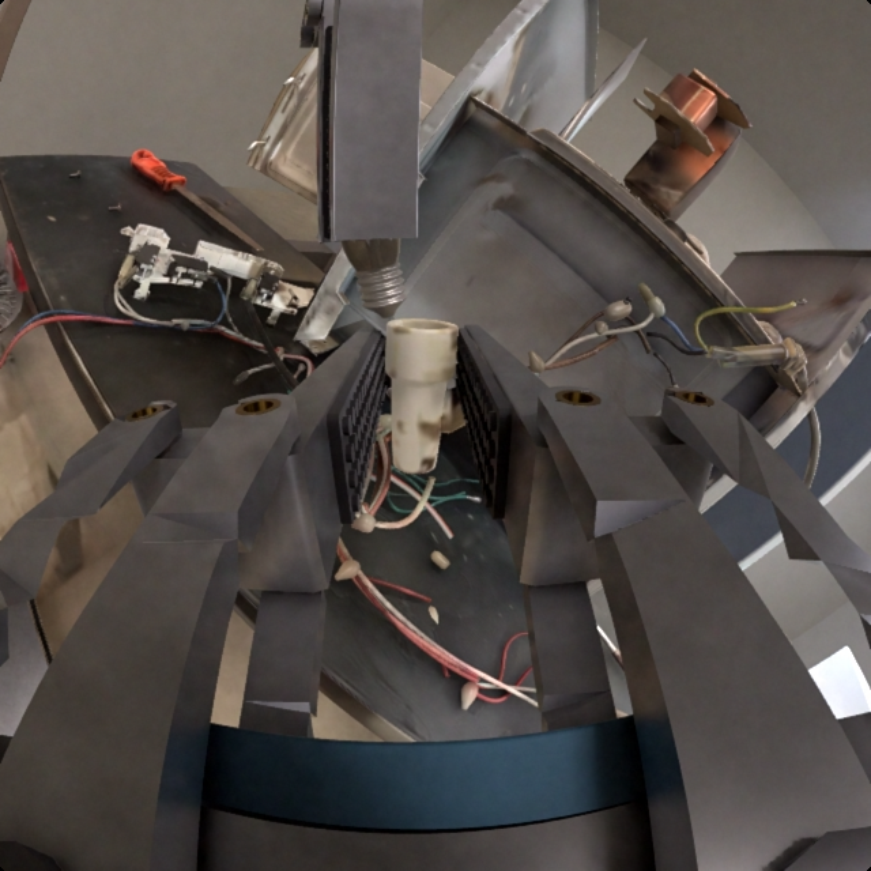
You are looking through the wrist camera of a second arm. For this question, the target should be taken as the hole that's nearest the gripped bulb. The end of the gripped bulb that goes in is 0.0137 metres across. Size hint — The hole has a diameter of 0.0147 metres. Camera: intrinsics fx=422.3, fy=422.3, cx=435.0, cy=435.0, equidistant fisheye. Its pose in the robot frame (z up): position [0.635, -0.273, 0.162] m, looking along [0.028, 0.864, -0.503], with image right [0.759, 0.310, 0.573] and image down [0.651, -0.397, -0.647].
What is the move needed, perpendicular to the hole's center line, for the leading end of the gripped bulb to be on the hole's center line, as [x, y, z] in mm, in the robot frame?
[8.4, 2.8, 5.4]

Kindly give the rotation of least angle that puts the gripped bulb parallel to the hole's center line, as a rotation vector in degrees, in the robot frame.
[-9, 12, -6]

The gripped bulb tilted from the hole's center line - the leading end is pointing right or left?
right

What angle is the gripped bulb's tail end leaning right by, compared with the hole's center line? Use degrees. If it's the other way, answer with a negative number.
-15

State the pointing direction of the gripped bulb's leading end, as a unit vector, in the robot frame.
[0.70, 0.16, -0.70]

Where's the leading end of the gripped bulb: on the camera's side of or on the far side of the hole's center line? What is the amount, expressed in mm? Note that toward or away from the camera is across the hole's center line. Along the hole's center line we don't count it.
Hard to tell from this view: somewhere between 1.0 mm to the camera's side and 10.0 mm to the far side. A closer look or another angle would help.

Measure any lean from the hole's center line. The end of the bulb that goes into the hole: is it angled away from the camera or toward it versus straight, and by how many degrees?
Away from the camera, 5°

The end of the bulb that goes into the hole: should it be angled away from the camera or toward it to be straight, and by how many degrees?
Toward the camera, 5°

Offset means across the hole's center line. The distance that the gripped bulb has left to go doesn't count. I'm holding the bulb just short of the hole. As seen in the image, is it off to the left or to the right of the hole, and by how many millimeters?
To the left, 10.4 mm

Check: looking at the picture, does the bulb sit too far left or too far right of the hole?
Too far left

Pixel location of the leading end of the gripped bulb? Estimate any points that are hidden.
[388, 316]

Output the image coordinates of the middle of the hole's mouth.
[422, 324]

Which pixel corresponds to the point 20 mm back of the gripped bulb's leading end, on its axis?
[373, 252]

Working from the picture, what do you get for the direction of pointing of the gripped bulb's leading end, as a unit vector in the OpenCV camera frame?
[0.18, 0.84, 0.51]

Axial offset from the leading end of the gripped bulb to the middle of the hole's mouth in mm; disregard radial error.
1.6 mm

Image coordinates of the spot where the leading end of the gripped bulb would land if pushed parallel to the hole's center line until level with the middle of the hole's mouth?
[388, 321]
